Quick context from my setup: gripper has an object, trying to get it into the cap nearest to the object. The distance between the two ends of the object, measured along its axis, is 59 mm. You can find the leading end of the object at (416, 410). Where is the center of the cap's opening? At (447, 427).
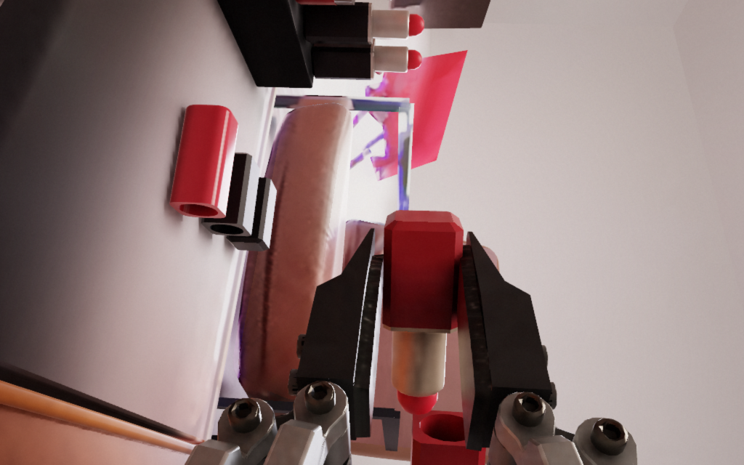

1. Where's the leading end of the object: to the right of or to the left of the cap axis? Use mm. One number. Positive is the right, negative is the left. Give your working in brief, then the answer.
Leading end at (416, 410), cap at (447, 427)
Gap along the axis ≈ 4.3 mm
Pushed straight in, it lands at (416, 424)
Its miss has a component of 31.7 px to the left
Scale that way ≈ 3.39 px/mm
Offset = 31.7 / 3.39 = 9.4 mm
Answer: -9.4
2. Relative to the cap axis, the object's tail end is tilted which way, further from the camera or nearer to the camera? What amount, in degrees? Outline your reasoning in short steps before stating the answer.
If it were straight, the object would be seen about 64° from end-on
It's seen about 59° from end-on
Its tail end leans 64 - 59 = 5° nearer to the camera, so its leading end points further from the camera
Answer: Nearer, 5°
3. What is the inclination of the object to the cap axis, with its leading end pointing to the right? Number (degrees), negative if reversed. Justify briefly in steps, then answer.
Leading end at (416, 410)
50 mm back along its center line: (422, 248)
If it were straight, that would be at (424, 245)
The difference has a component of 1.8 px to the left
At about 3.58 px/mm, that's 1.8 / 3.58 = 0.5 mm
Its tail end leans asin(0.5 / 50) = 1° that way, so its leading end points to the right
Answer: 1
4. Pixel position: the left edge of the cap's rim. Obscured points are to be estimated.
(419, 424)
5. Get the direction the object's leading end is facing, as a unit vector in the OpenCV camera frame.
[-0.01, 0.97, 0.23]
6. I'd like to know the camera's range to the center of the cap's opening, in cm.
17.5 cm
